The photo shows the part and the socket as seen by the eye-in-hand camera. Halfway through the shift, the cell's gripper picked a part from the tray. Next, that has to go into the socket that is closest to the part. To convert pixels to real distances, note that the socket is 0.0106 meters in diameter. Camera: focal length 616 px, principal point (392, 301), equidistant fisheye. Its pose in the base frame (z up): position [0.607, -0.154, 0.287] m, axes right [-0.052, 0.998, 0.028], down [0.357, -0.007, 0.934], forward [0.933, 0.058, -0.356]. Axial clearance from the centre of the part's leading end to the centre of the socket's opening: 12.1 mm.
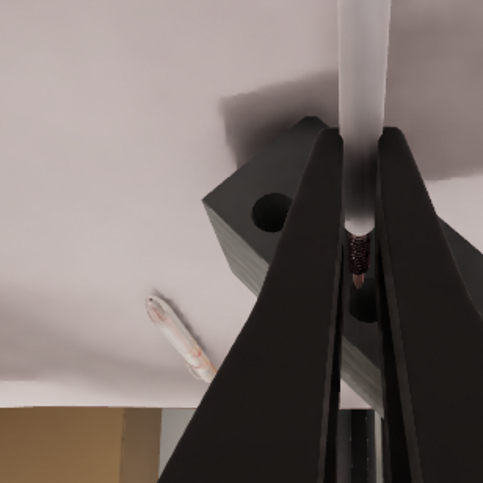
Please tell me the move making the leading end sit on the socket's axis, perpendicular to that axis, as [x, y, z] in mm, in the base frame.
[0.0, 2.6, -2.0]

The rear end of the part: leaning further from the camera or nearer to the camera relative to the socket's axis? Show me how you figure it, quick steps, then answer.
If it were straight, the part would be seen about 22° from end-on
It's seen about 29° from end-on
Its rear end leans 29 - 22 = 7° further from the camera, so its leading end points nearer to the camera
=> further

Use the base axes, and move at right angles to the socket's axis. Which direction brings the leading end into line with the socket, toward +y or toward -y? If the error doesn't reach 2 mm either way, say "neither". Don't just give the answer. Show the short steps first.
Move to the right ≈ 2.4 mm, along [0.01, 1.00, 0.07]
Move further from the camera ≈ 2.2 mm, along [0.00, 0.07, -1.00]
y: 2.4 × 1.0 + 2.2 × 0.07 = 2.6 mm
=> +y

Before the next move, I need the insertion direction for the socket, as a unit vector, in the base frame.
[1.00, -0.01, 0.00]

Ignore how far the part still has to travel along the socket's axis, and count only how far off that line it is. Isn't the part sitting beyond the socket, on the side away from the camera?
No

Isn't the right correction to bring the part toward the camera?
No
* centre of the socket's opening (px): (369, 299)
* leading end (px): (358, 287)
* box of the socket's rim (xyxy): [345, 277, 393, 322]
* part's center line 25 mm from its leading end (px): (359, 213)
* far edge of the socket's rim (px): (370, 277)
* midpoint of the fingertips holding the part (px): (359, 148)
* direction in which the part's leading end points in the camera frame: [-0.05, 0.46, 0.88]
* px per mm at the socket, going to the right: 4.6
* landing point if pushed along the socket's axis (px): (357, 308)
